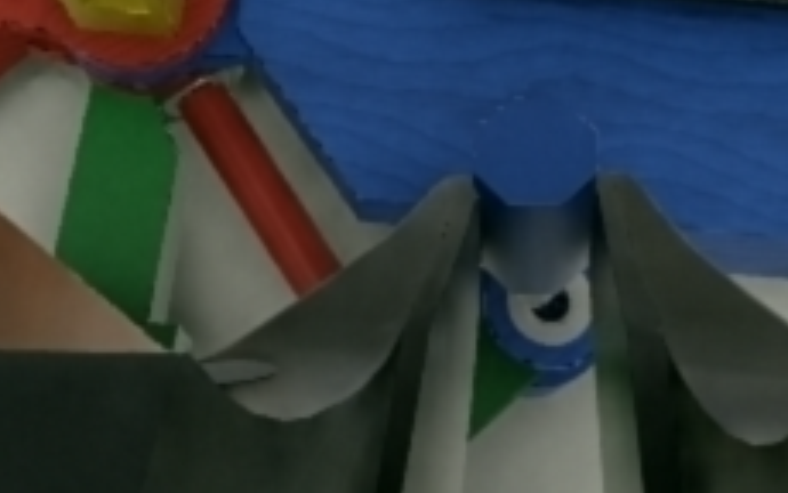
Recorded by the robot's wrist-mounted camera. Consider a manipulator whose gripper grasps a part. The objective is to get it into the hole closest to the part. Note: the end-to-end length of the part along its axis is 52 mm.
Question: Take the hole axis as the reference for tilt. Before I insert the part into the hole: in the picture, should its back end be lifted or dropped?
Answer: Dropped
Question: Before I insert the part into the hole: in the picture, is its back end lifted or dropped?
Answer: Lifted
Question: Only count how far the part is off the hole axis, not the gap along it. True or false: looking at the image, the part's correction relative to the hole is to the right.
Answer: True
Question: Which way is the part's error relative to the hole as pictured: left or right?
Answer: Left
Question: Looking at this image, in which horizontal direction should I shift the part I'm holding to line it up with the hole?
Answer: To the right.
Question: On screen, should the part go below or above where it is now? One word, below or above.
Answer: above
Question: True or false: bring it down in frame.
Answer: False
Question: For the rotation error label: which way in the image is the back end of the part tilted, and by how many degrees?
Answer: Left, 8°
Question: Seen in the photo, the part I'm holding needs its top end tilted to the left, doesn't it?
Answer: No
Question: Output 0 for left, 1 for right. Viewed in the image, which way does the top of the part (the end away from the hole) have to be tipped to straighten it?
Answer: 1
